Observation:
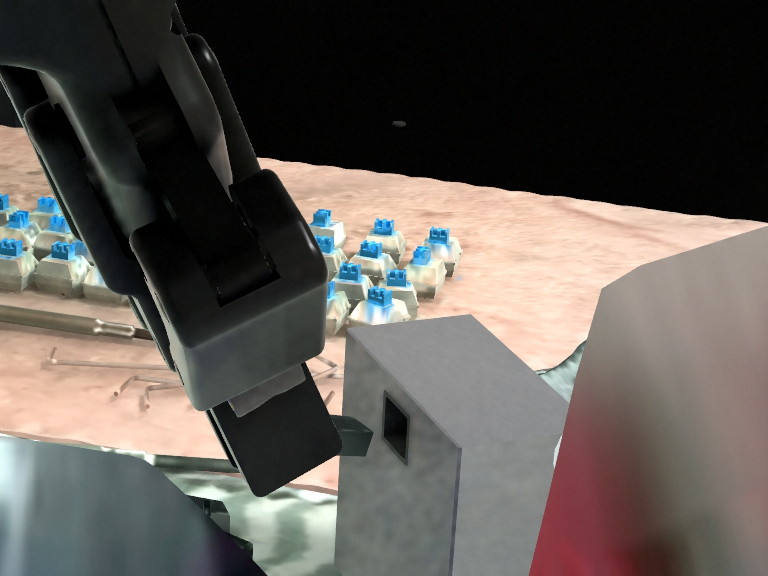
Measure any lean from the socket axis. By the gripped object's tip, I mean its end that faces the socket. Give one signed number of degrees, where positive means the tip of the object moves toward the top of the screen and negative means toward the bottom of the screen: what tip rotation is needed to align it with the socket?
12
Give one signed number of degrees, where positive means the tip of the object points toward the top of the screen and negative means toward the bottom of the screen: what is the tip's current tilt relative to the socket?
-12
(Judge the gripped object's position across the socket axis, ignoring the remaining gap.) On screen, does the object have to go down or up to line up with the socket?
Up
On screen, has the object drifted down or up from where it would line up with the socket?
Down
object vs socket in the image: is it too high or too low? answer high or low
low
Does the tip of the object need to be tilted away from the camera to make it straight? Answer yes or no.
no
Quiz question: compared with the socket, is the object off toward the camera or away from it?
Toward it
